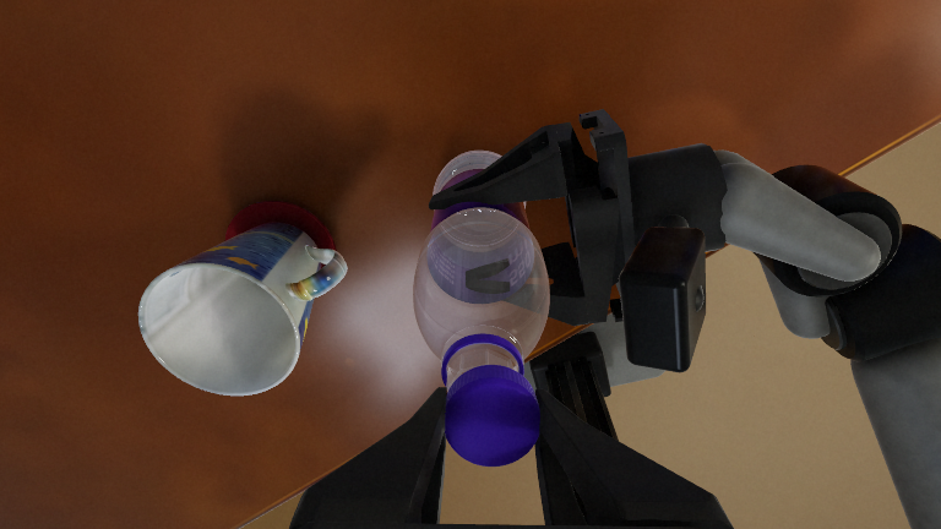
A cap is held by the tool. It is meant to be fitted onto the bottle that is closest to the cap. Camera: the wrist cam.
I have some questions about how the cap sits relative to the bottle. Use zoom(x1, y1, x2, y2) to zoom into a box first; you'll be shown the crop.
zoom(380, 310, 530, 460)
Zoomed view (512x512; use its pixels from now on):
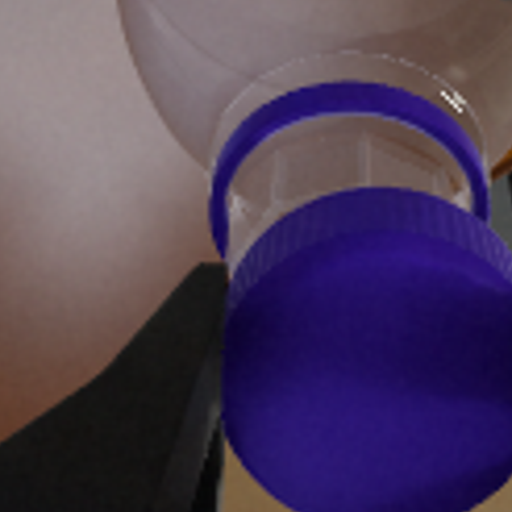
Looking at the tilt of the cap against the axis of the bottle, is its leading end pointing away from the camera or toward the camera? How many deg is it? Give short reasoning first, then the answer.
Leading end at (377, 327)
10 mm back along its center line: (382, 387)
If it were straight, that would be at (381, 406)
The difference has a component of 17.0 px toward the camera
At about 8.42 px/mm, that's 17.0 / 8.42 = 2.0 mm
Its rear end leans asin(2.0 / 10) = 12° that way, so its leading end points away from the camera
=> away, 12°
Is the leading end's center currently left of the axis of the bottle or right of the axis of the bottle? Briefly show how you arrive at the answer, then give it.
Leading end at (377, 327), bottle at (350, 281)
Gap along the axis ≈ 6.6 mm
Pushed straight on, it lands at (375, 280)
Its miss has a component of 25.8 px right
Scale that way ≈ 10.17 px/mm
Offset = 25.8 / 10.17 = 2.5 mm
=> right
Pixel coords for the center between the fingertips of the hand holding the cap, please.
(375, 320)
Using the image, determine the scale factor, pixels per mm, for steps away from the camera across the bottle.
7.9
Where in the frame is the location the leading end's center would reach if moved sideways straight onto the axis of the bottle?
(351, 328)
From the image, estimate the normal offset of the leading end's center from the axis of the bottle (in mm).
2.5 mm
